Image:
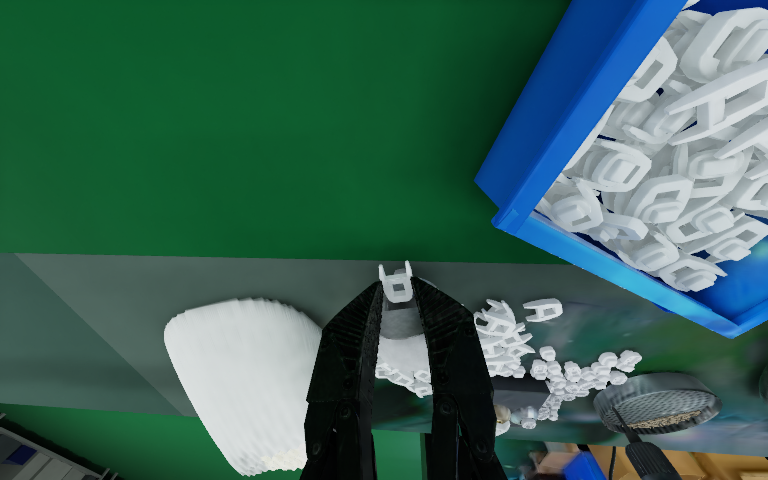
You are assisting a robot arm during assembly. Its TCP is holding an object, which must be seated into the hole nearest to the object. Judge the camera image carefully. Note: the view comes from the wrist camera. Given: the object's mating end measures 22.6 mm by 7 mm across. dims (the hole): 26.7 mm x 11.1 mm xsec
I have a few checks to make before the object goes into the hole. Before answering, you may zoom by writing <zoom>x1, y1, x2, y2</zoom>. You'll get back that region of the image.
<zoom>330, 270, 430, 370</zoom>
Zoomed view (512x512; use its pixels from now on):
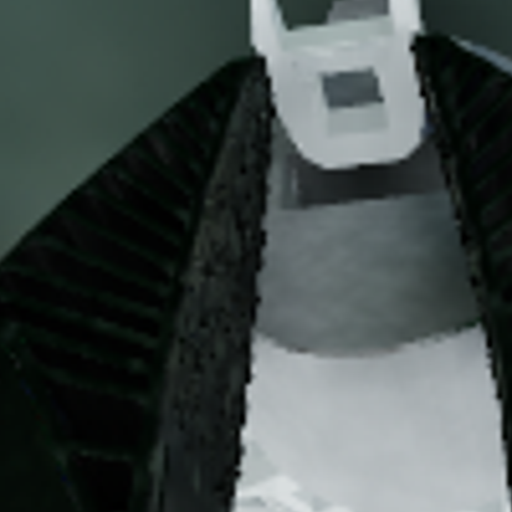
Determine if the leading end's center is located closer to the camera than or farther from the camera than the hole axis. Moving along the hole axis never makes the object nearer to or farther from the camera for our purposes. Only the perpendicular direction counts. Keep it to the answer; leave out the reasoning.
Farther
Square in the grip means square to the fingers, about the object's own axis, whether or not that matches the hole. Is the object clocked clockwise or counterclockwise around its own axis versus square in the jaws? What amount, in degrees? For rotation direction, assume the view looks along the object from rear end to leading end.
0.0 degrees
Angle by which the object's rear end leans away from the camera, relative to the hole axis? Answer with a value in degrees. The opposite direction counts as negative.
+9.1
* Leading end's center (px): x=365, y=151
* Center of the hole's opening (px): x=369, y=170
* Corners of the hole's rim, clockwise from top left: x=282, y=153, x=458, y=131, x=464, y=189, x=278, y=211
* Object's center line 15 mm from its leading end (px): x=345, y=64
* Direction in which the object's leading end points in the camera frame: [0.21, 0.91, 0.36]
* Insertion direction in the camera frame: [0.23, 0.83, 0.50]
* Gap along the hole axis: 2.3 mm
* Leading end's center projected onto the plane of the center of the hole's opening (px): x=368, y=163
